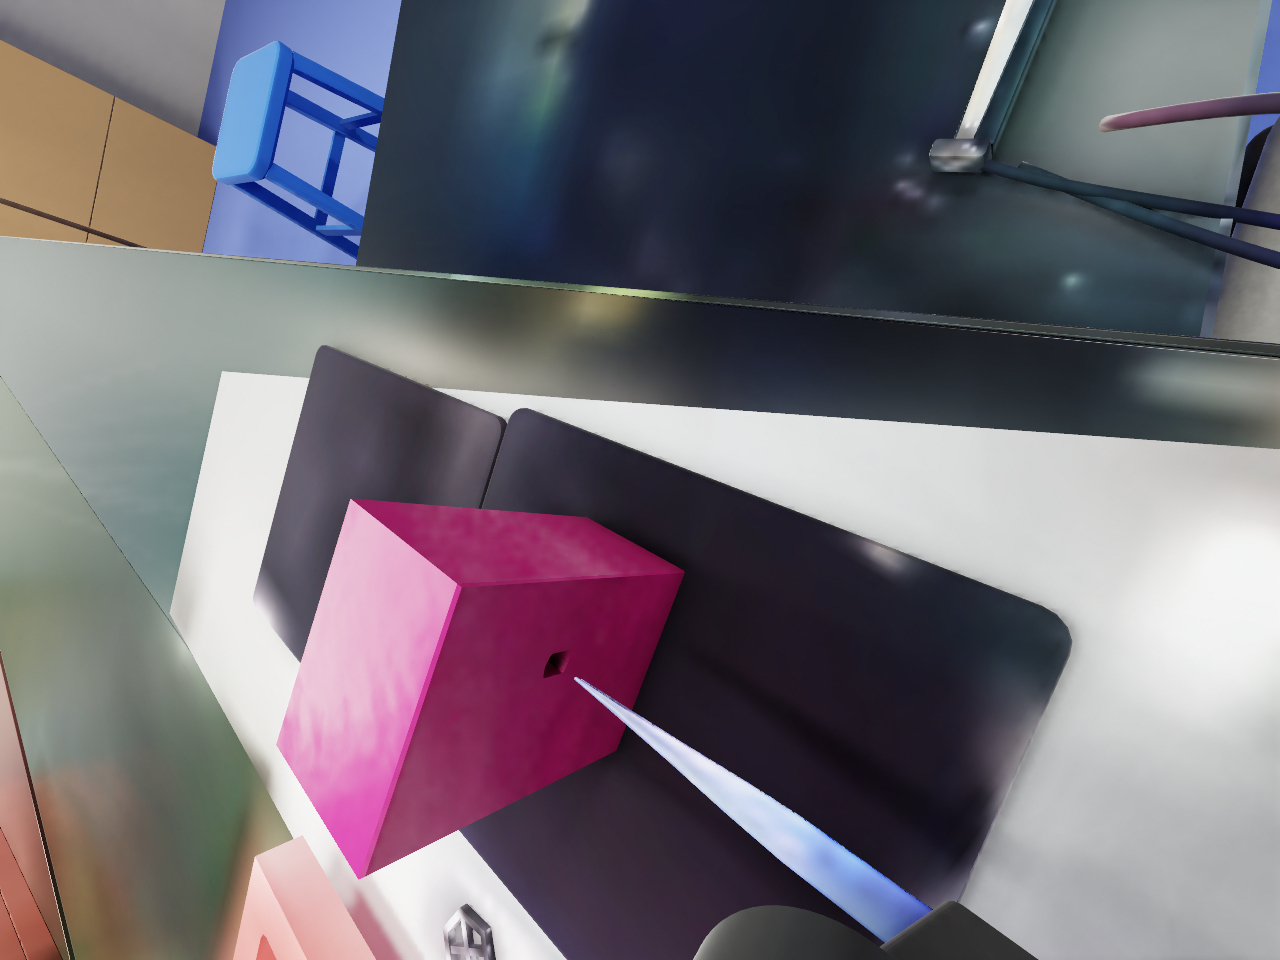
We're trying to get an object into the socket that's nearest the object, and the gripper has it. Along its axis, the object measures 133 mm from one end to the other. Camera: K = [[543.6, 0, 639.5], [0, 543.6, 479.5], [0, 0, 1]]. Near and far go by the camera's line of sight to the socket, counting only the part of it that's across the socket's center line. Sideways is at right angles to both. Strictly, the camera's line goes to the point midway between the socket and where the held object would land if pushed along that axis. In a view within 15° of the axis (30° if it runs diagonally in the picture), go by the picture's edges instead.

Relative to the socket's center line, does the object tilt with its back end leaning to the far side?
Yes
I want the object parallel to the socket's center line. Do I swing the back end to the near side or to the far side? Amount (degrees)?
Near side, 9.5 degrees
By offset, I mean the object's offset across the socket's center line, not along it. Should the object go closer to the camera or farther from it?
Farther
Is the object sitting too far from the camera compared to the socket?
No
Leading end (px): (578, 679)
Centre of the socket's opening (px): (556, 663)
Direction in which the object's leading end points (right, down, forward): [-0.81, -0.42, 0.42]
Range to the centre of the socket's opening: 13.1 cm
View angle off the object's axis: 70.4 degrees
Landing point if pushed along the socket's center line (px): (547, 654)
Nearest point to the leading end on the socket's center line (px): (587, 688)
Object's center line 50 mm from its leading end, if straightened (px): (799, 855)
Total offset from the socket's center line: 5 mm
